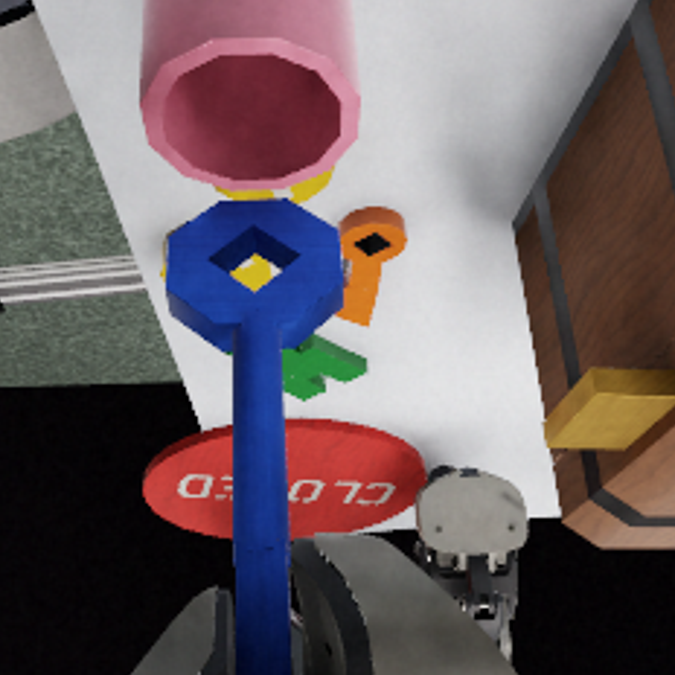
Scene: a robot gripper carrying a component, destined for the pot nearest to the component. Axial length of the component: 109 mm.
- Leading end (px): (253, 213)
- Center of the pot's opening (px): (251, 122)
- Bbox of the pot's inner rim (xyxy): [159, 53, 341, 180]
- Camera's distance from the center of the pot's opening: 21.4 cm
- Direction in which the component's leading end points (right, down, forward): [-0.06, -0.80, 0.60]
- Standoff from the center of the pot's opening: 0.0209 m
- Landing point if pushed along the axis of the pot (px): (251, 135)
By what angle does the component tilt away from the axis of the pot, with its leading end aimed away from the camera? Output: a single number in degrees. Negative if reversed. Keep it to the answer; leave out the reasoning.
11
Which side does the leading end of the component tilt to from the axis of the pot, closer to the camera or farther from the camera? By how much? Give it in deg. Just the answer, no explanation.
11° farther
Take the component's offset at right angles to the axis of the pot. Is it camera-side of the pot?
No.
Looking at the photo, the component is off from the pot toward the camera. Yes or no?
No
